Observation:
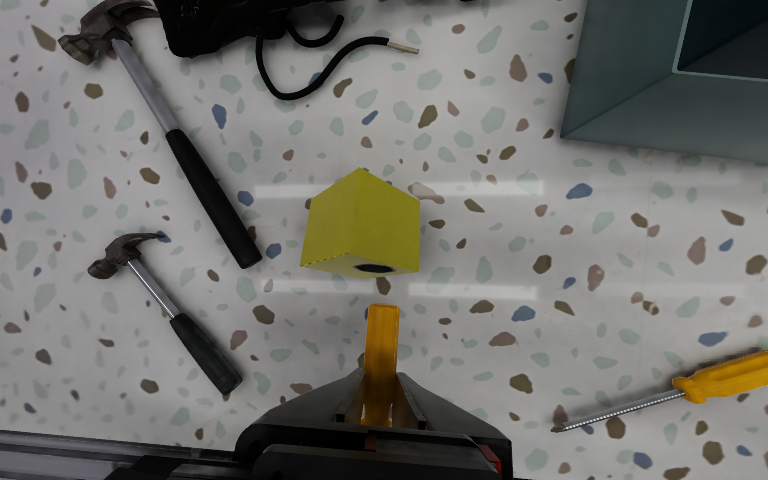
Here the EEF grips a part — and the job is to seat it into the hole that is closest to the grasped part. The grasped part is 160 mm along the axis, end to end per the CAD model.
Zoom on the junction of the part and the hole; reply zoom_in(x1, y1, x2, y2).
zoom_in(270, 230, 520, 480)
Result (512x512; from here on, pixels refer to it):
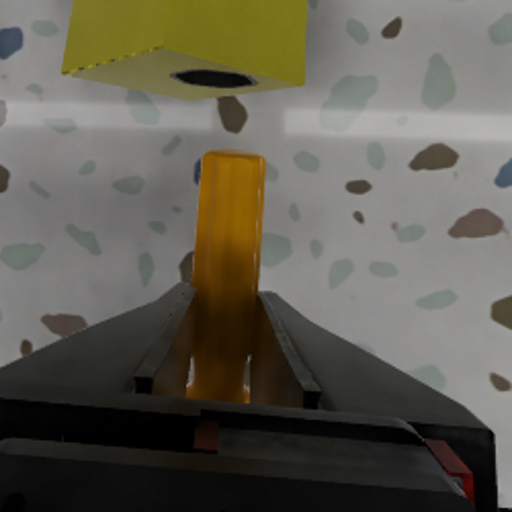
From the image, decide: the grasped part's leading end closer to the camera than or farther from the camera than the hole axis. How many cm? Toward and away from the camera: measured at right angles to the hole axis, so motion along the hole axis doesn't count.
Can't tell exactly from this view: probably between 0.20 cm closer and 1.10 cm farther. A closer look or another angle would help.
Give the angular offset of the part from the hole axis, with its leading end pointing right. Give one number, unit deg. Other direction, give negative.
0.4
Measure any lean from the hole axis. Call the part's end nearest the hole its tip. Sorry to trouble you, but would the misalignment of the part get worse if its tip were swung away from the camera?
No
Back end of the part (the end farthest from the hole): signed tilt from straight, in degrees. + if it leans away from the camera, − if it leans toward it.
10.7°
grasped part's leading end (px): [234, 151]
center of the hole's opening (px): [214, 79]
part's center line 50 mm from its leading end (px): [220, 345]
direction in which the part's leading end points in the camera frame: [0.07, -0.99, 0.14]
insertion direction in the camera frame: [0.06, -0.95, 0.32]
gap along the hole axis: 1.92 cm
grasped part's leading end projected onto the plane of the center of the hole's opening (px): [238, 83]
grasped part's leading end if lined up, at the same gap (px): [208, 148]
